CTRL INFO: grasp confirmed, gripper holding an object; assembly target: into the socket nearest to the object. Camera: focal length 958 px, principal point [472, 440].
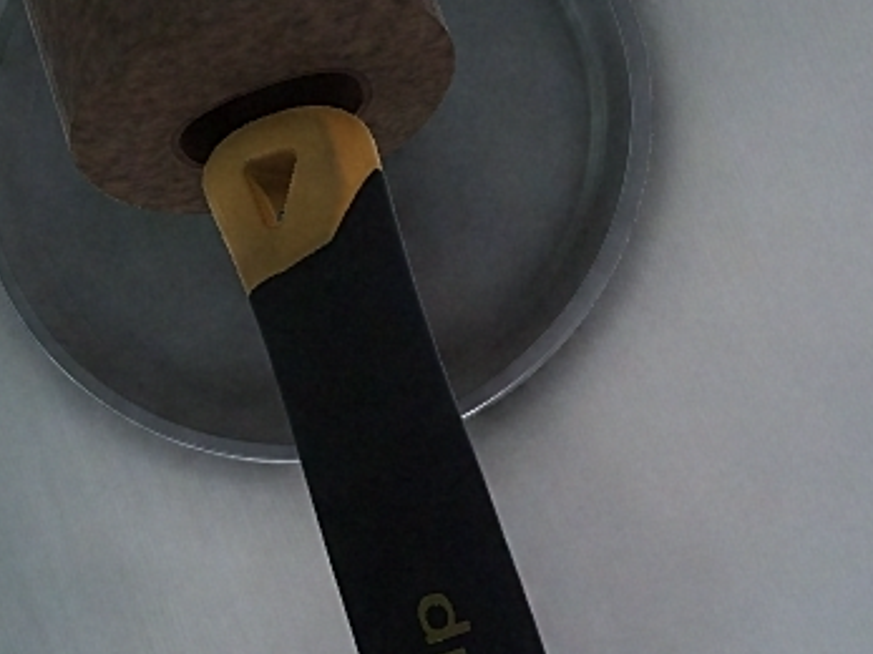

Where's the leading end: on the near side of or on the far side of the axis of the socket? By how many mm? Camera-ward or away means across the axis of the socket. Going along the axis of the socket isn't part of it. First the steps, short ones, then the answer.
Leading end at [279, 135], socket at [273, 121]
Gap along the axis ≈ 6.2 mm
Pushed straight in, it lands at [270, 109]
Its miss has a component of 11.9 px to the near side
Scale that way ≈ 2.4 px/mm
Offset = 11.9 / 2.4 = 5.0 mm
Answer: near side, 5.0 mm
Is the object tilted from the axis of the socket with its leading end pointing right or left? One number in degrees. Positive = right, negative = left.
1
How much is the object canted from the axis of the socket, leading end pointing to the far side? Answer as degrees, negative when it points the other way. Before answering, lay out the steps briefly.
If it were straight, the object would be seen about 62° from end-on
It's seen about 56° from end-on
Its rear end leans 62 - 56 = 6° to the near side, so its leading end points to the far side
Answer: 6
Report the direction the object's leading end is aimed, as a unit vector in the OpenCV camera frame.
[-0.31, -0.92, 0.25]
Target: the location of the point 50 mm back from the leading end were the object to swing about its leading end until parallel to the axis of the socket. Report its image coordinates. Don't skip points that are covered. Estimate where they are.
[354, 354]
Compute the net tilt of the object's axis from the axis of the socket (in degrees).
7 deg
